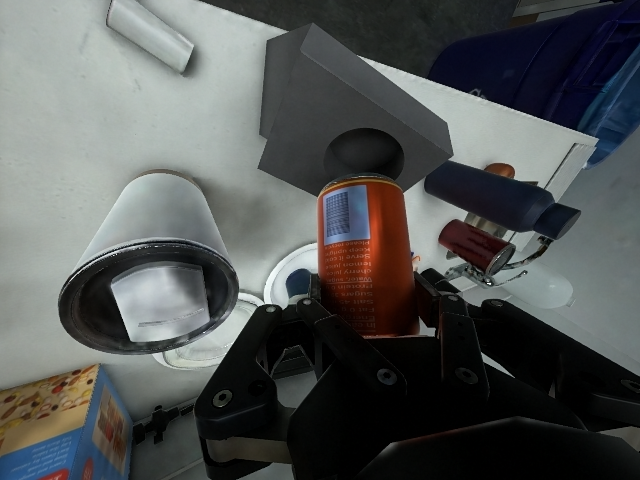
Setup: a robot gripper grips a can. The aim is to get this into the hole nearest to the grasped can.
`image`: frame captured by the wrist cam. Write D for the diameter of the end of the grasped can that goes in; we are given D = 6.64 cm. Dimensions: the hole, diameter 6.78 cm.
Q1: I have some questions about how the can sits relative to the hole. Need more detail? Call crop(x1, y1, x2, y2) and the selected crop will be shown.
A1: crop(180, 90, 520, 430)
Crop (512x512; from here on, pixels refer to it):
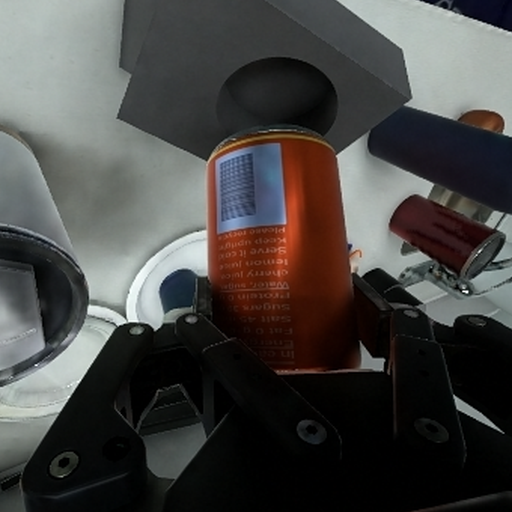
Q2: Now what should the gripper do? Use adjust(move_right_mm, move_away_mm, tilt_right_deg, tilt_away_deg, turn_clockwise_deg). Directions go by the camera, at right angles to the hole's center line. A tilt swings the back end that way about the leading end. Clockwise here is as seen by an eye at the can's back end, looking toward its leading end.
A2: adjust(1.3, 0.1, -8, -17, 0)
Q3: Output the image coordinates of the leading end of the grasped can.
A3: (268, 149)
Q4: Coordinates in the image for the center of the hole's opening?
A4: (274, 113)
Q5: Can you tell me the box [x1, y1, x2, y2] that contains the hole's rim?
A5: [215, 57, 338, 154]
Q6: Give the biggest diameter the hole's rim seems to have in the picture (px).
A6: 122 px
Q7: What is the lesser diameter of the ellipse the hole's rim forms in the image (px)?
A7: 97 px
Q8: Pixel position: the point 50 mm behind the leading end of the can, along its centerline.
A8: (273, 243)
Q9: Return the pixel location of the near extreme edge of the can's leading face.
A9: (273, 121)
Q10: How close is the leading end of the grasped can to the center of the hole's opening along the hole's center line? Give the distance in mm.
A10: 28.5 mm
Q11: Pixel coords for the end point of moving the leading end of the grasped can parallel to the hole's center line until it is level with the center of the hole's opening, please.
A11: (272, 112)
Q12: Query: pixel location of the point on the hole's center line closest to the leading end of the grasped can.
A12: (270, 150)
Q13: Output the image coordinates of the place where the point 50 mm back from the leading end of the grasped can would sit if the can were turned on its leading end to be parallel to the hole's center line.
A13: (259, 231)
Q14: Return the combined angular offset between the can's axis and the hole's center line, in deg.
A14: 19°
